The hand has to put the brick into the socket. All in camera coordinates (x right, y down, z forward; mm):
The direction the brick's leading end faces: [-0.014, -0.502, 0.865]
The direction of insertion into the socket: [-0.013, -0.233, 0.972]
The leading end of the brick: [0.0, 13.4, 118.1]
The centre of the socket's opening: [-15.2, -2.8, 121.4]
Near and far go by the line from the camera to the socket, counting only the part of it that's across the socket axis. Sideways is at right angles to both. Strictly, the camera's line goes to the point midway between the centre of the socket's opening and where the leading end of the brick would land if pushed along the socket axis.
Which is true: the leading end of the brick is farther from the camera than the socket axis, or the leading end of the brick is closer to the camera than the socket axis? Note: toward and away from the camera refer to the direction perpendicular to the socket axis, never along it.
farther
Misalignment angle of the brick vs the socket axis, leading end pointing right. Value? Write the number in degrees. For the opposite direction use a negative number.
-3
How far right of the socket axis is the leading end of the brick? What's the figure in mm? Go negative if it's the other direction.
17.5
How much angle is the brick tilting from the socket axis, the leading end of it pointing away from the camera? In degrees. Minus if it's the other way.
-16
